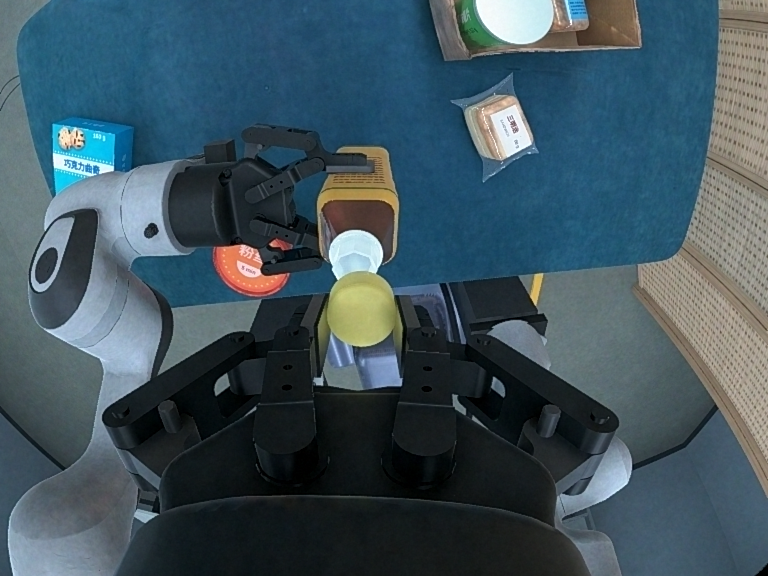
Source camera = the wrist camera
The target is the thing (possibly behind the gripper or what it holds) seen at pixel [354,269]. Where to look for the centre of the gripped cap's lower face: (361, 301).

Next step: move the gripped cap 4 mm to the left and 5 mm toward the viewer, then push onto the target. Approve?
No. That move goes the wrong way. Tilt the gripped cap's tail end 14° away from the viewer, pivoting on its leading end. Shift the gripped cap 4 mm to the left and 5 mm away from the viewer. Then slide it straight on.
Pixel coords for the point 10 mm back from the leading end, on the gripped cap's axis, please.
(361, 310)
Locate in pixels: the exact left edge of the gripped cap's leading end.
(329, 299)
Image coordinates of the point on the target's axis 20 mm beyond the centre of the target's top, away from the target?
(353, 290)
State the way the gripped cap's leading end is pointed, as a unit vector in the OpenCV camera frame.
[-0.06, -0.36, 0.93]
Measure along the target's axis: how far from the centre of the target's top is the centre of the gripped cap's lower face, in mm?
36 mm
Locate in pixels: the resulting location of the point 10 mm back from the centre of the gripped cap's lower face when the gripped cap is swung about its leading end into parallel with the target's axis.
(361, 315)
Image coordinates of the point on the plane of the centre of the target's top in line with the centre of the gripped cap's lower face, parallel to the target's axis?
(363, 262)
